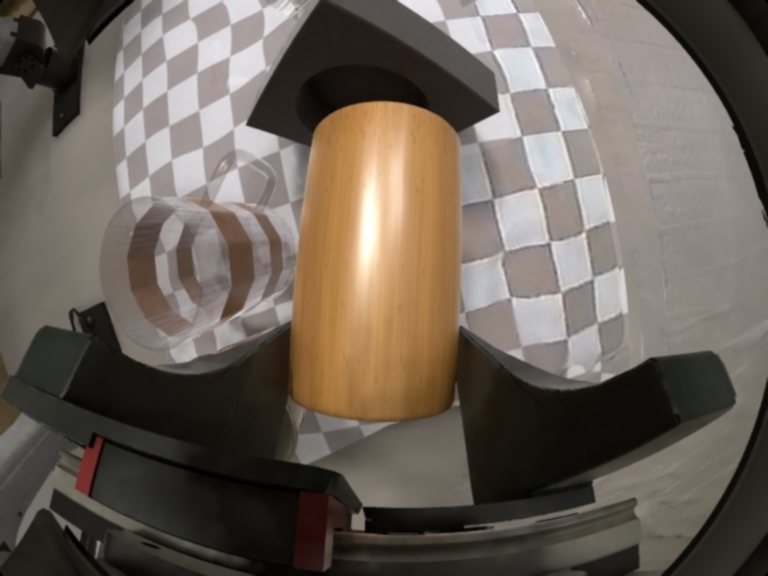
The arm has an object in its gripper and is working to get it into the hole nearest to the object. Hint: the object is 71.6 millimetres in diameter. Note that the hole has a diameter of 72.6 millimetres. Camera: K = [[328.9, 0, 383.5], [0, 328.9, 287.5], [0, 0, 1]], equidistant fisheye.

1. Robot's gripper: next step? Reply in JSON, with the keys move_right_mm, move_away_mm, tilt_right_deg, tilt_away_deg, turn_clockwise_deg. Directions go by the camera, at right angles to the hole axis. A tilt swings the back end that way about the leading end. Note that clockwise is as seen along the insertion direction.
{"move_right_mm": -14.5, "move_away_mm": 5.6, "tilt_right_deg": -2, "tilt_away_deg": -4, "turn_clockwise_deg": 0}
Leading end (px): (386,143)
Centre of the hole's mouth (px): (362,113)
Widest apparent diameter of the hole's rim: 135 px
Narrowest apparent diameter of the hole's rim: 84 px
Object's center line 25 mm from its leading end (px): (383,189)
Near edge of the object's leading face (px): (395,100)
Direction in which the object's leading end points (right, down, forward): [0.06, -0.99, 0.11]
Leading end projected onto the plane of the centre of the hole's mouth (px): (390,109)
